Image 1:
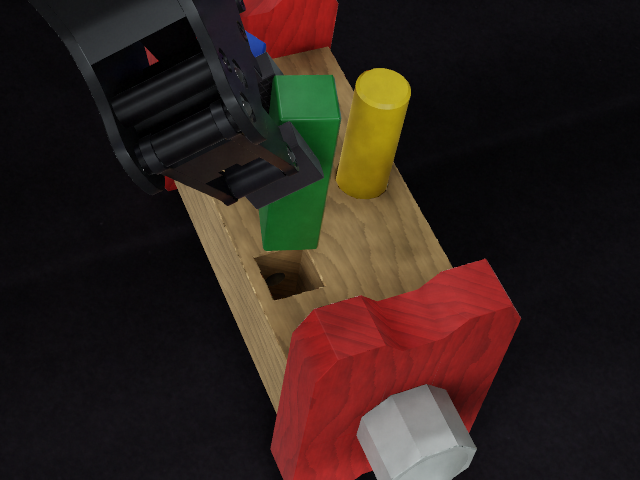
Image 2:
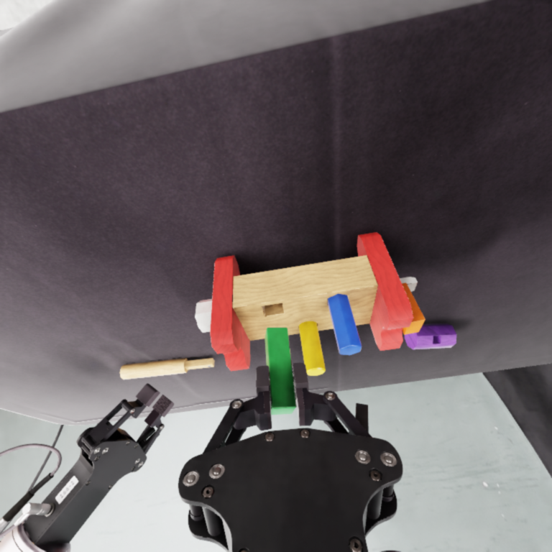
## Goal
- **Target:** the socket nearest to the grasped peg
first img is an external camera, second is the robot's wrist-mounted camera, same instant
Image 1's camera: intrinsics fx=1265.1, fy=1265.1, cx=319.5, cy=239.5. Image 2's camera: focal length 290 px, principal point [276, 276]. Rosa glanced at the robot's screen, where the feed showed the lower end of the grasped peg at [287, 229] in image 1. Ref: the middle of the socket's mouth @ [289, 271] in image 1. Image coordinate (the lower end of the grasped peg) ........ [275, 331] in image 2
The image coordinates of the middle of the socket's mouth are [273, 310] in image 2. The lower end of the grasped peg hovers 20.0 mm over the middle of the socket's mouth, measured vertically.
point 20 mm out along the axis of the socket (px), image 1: [296, 229]
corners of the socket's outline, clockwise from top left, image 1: [254, 256], [304, 243], [325, 285], [274, 300]
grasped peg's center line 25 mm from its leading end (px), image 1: [296, 172]
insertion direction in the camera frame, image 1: [-0.12, 0.58, 0.80]
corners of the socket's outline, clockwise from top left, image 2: [261, 306], [281, 303], [284, 313], [265, 316]
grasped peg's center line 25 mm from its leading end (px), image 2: [278, 365]
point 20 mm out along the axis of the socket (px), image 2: [275, 333]
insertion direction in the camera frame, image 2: [-0.08, -0.78, 0.62]
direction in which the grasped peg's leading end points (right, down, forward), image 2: [-0.08, -0.77, 0.63]
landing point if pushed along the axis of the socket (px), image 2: [273, 308]
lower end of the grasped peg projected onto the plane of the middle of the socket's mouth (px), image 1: [281, 271]

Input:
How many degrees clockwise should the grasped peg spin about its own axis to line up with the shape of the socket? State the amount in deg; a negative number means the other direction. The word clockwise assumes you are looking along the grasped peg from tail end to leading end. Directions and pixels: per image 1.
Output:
-16

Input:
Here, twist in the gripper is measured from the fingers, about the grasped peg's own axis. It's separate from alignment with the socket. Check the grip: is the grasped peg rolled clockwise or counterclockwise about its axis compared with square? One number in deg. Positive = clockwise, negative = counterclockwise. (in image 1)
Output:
9

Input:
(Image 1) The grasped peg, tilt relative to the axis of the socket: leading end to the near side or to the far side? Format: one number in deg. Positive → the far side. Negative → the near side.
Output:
0

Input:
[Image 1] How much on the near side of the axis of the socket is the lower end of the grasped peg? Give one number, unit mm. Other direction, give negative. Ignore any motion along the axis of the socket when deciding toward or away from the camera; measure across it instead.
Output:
0.5

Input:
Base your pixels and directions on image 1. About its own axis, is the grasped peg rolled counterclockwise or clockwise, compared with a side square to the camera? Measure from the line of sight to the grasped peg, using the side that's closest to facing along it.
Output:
counterclockwise
